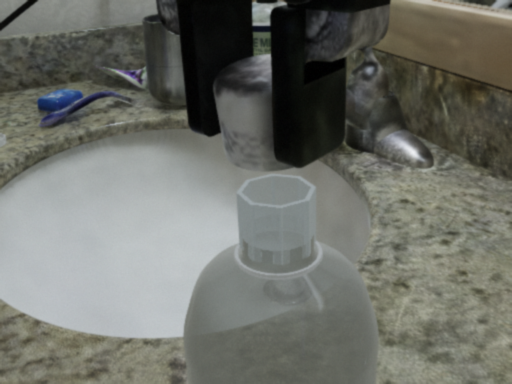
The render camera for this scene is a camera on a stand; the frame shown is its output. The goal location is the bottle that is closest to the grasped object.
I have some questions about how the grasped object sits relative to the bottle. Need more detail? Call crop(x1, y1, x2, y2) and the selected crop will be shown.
crop(120, 40, 370, 290)
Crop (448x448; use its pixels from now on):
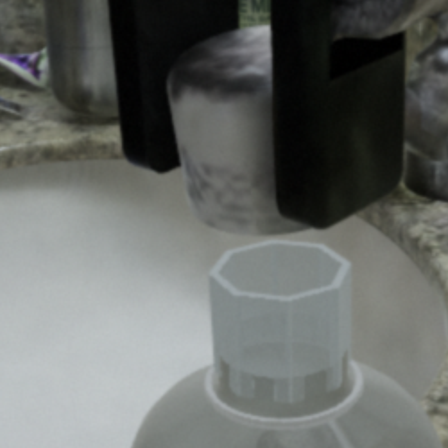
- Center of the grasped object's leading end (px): (277,187)
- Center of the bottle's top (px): (280,267)
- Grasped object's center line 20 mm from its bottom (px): (262,68)
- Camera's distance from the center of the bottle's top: 16.7 cm
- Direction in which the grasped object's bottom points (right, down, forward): [0.13, 0.83, 0.55]
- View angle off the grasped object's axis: 61°
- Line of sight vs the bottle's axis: 64°
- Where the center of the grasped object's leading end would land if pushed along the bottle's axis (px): (280,266)
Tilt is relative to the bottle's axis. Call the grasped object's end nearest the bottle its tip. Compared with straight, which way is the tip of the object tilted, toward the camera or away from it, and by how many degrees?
Away from the camera, 7°
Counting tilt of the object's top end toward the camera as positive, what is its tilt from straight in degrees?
7°
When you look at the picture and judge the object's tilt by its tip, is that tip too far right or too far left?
The tip is too far right.
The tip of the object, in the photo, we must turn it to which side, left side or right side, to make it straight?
left
